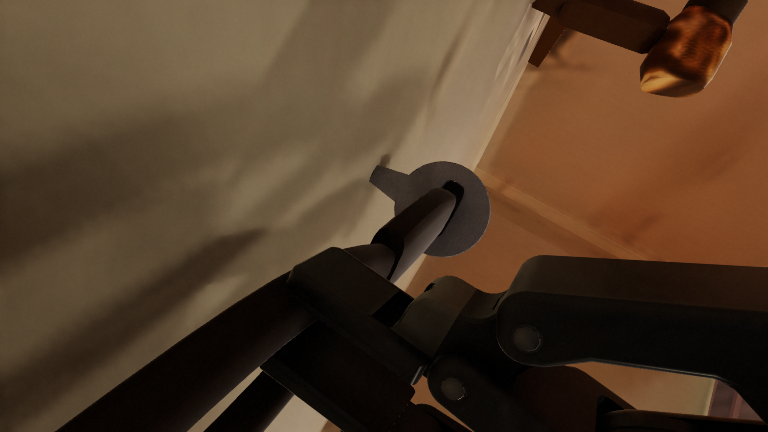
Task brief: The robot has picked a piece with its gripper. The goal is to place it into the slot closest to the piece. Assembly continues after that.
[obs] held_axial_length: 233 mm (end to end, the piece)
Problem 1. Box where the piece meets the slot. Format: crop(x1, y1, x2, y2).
crop(340, 130, 500, 290)
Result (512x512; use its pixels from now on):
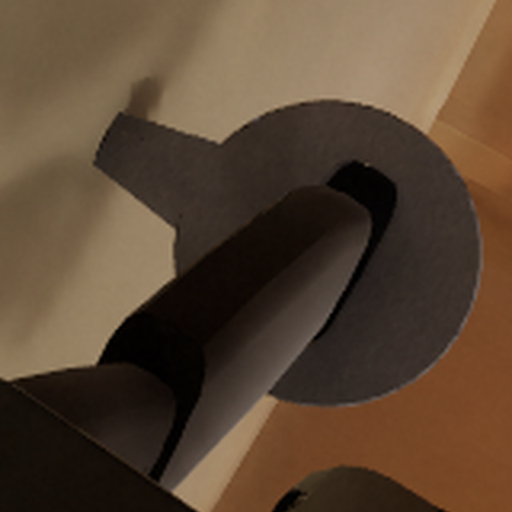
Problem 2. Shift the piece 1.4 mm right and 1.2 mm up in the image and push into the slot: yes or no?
No. Tilt the piece's back end 13° right and 15° up in the image, pivoting on its leading end. Then make that move, and guide it straight in.
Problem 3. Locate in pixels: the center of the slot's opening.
(325, 254)
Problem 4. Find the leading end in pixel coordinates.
(312, 262)
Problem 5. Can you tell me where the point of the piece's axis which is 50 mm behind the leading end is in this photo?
(206, 363)
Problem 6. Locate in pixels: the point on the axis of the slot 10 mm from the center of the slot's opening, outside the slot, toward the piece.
(320, 255)
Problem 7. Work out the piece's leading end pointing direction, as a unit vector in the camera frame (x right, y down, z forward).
[0.40, -0.30, 0.87]
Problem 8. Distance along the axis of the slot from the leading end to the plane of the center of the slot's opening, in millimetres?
Hard to tell from nearly end-on: roughly 0 to 29 mm. A look from the side would settle it.
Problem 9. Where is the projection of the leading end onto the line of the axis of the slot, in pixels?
(321, 255)
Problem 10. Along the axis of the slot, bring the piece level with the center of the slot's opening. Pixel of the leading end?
(316, 261)
